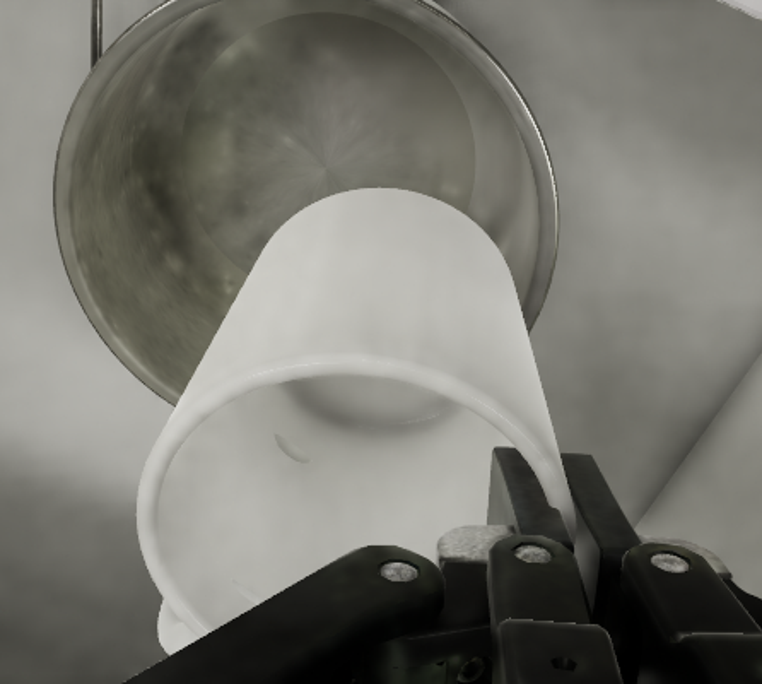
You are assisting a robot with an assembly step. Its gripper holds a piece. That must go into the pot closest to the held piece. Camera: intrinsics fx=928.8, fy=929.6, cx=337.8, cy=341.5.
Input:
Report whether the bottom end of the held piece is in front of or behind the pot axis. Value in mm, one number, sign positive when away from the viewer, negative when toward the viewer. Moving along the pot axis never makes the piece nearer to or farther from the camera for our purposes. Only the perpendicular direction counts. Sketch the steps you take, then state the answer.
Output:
Leading end at (381, 315), pot at (300, 240)
Gap along the axis ≈ 4.3 mm
Pushed straight in, it lands at (382, 307)
Its miss has a component of 46.5 px away from the viewer
Scale that way ≈ 3.79 px/mm
Offset = 46.5 / 3.79 = 12.3 mm
Final answer: 12.3

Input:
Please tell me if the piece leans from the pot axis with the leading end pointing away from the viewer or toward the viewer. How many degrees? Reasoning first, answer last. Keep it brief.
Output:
If it were straight, the piece would be seen about 27° from end-on
It's seen about 27° from end-on
Its back end leans 27 - 27 = 0°
Final answer: 0°

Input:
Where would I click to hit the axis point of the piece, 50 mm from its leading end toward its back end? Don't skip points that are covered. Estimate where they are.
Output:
(366, 433)

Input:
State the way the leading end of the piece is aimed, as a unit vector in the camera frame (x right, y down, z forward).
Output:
[0.10, -0.48, 0.87]

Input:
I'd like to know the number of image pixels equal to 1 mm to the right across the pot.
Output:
4.2

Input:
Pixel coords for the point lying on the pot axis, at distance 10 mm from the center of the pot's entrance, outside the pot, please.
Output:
(294, 256)

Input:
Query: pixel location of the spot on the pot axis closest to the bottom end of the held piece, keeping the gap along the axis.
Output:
(297, 247)

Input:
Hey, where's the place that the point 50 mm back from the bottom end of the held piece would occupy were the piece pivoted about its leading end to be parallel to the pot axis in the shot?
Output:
(366, 430)
